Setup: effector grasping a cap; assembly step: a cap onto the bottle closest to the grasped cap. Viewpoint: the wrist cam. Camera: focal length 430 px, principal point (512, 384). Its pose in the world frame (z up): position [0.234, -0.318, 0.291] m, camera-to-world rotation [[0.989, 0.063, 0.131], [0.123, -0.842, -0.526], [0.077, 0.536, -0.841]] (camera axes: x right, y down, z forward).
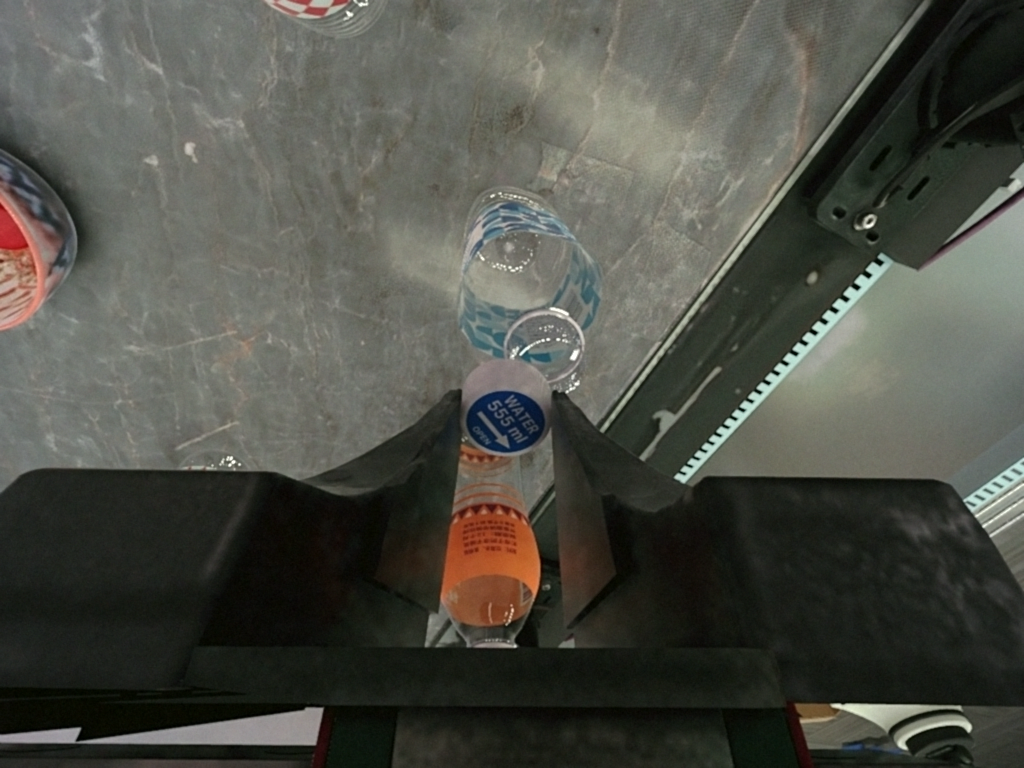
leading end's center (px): (506, 396)
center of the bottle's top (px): (550, 368)
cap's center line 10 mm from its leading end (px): (505, 414)
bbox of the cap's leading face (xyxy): [462, 358, 550, 431]
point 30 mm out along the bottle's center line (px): (566, 422)
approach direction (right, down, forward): [-0.08, -0.54, 0.84]
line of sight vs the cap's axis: 35 degrees
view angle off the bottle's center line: 32 degrees
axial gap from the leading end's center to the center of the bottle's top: 2.3 mm
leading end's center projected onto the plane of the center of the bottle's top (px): (506, 392)
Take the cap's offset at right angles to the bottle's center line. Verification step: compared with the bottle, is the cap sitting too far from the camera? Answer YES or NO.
YES
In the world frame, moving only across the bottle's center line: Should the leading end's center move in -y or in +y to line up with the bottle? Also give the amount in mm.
11.0 mm +y
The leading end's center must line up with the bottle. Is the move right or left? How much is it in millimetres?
16.6 mm right
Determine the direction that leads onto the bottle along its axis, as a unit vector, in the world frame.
[0.00, 0.00, -1.00]
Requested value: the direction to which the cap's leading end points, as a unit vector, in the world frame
[0.08, 0.02, -1.00]
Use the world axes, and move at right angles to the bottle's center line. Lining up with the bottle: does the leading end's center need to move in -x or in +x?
+x
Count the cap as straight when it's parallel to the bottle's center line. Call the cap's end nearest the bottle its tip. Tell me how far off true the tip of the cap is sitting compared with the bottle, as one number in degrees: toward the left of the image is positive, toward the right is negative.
-5°
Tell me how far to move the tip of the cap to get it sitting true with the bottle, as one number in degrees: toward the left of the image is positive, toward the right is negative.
5°
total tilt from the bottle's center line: 5 degrees
